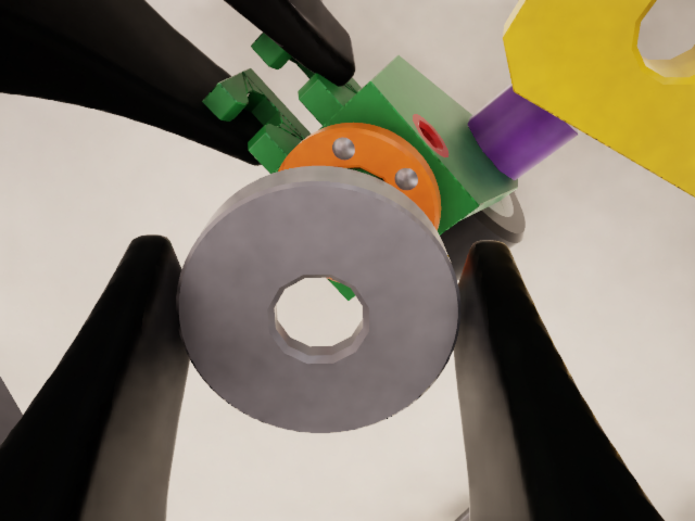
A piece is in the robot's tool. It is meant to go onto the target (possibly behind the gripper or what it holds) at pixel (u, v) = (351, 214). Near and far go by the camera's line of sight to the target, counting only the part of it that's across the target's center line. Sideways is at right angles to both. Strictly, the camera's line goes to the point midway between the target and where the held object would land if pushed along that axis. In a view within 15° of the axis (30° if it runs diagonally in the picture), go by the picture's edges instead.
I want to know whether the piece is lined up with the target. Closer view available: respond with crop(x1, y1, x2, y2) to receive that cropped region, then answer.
crop(90, 60, 480, 450)
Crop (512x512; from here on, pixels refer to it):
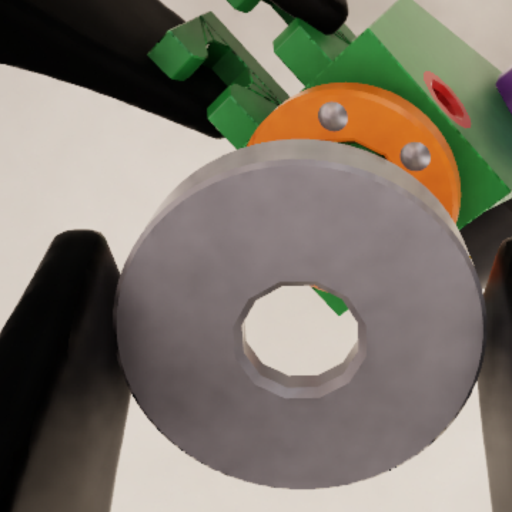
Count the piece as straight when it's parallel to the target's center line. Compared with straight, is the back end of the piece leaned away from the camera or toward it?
Toward the camera
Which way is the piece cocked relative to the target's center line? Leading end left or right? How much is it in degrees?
left, 10°
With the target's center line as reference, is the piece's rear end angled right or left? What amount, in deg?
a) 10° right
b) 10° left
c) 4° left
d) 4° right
a
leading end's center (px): (303, 305)
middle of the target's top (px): (343, 202)
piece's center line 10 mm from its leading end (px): (300, 339)
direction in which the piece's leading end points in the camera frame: [0.00, -0.39, 0.92]
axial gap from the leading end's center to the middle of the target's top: 36 mm
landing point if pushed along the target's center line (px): (359, 205)
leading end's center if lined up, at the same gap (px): (283, 300)
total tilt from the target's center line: 15°
